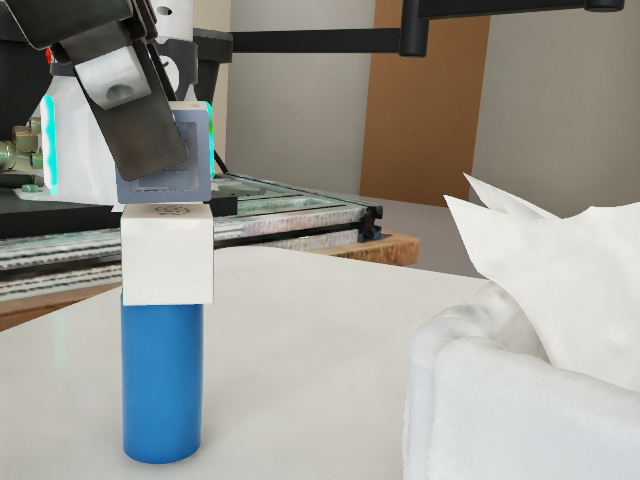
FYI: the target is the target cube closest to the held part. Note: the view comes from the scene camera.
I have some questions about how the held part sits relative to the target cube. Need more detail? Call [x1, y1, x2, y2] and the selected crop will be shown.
[90, 100, 270, 280]
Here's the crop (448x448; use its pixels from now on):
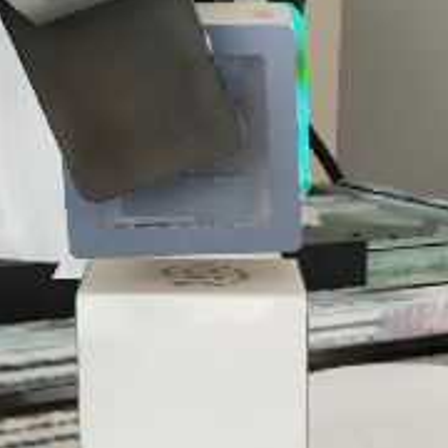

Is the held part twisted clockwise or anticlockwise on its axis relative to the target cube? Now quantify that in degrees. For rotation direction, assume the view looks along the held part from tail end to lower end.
Clockwise, 1°

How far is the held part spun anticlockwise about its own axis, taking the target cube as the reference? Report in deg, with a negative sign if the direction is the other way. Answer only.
-1

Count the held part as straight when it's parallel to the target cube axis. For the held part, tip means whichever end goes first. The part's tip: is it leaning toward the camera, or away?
away

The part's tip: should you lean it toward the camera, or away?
toward

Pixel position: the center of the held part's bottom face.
(190, 230)

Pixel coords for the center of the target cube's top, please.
(194, 273)

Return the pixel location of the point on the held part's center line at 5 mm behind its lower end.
(188, 195)

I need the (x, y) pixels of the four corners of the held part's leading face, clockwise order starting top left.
(89, 210), (294, 205), (302, 252), (69, 259)

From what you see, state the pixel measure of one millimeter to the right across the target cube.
7.3

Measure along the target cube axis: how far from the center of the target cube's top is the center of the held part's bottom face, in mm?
5.6 mm

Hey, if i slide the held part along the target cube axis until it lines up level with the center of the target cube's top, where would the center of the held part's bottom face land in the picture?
(190, 269)
